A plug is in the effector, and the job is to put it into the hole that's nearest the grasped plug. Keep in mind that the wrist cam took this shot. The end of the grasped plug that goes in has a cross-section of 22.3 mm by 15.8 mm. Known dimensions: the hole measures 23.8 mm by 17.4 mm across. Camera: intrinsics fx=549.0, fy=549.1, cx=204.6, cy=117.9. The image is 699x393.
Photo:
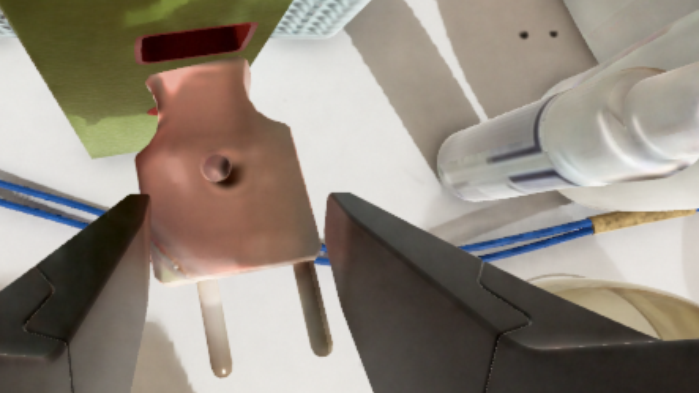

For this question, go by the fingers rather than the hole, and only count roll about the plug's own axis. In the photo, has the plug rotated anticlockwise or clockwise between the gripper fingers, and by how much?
It has rotated 10° anticlockwise between the fingers.
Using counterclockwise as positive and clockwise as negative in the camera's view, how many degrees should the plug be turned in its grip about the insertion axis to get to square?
-10°
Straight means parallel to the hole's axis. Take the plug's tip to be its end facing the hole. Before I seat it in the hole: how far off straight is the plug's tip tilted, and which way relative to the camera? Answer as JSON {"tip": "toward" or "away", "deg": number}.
{"tip": "away", "deg": 10}
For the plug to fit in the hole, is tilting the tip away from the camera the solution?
No
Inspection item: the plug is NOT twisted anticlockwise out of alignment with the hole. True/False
False
